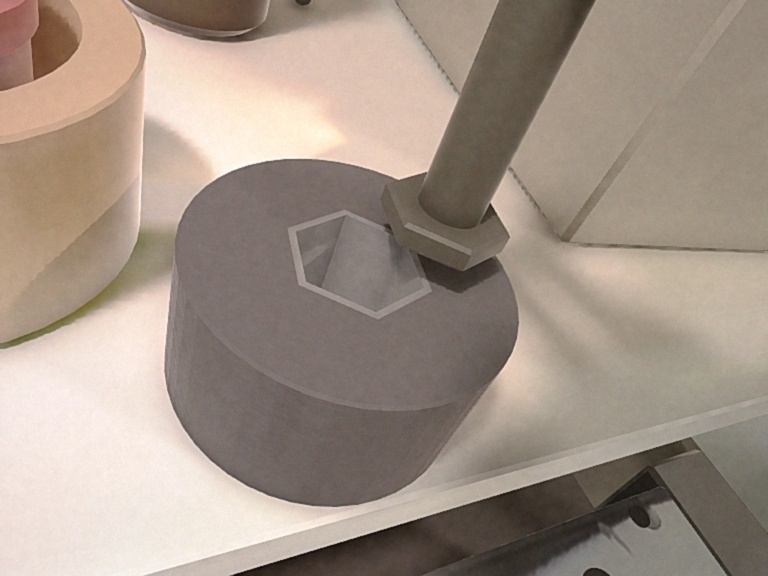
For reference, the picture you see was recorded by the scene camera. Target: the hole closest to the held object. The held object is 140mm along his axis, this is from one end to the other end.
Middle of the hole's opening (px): x=359, y=259
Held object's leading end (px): x=439, y=228
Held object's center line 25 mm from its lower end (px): x=479, y=145
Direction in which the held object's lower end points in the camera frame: [-0.31, 0.70, 0.64]
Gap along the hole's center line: 10.1 mm
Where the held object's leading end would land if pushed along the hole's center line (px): x=425, y=257
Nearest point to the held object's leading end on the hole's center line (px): x=371, y=229
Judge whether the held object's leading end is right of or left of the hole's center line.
Right
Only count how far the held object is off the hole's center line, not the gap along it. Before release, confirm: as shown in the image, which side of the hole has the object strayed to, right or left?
Right
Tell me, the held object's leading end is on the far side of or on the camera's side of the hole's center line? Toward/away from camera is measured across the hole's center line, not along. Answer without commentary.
Far side
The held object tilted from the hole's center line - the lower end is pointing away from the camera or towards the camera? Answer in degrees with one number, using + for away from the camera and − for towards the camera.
-1.2
